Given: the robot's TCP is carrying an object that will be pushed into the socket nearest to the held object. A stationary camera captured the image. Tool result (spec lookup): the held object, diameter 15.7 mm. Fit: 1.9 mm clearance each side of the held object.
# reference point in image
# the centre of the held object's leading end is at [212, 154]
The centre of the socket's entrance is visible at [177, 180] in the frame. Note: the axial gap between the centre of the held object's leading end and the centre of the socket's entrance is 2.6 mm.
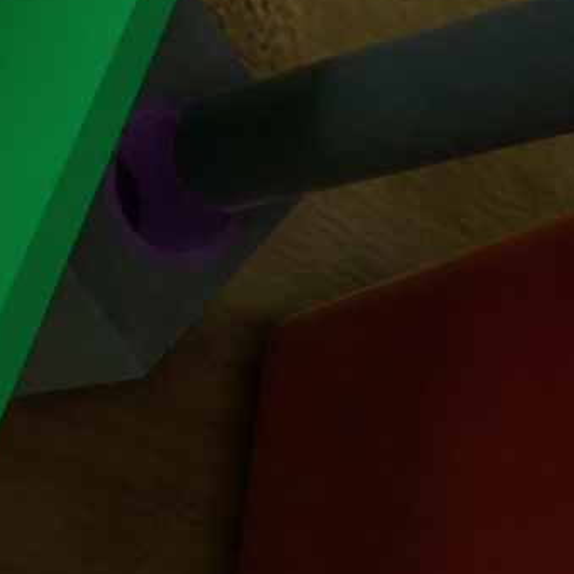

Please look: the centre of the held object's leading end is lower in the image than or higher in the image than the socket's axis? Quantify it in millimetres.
higher, 2.0 mm

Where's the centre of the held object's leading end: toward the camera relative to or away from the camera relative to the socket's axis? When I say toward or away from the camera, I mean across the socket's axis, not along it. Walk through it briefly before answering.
Leading end at [212, 154], socket at [177, 180]
Gap along the axis ≈ 2.6 mm
Pushed straight in, it lands at [200, 157]
Its miss has a component of 27.7 px away from the camera
Scale that way ≈ 6.03 px/mm
Offset = 27.7 / 6.03 = 4.6 mm
Answer: away

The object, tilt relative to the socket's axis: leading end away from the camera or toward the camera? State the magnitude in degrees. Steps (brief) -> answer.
If it were straight, the object would be seen about 39° from end-on
It's seen about 41° from end-on
Its back end leans 41 - 39 = 2° away from the camera, so its leading end points toward the camera
Answer: toward, 2 deg

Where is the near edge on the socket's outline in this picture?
[116, 198]

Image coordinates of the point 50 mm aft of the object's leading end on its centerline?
[497, 77]

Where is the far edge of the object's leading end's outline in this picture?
[255, 142]

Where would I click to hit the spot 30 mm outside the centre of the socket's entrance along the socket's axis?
[330, 136]

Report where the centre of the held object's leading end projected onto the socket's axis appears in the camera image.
[189, 176]
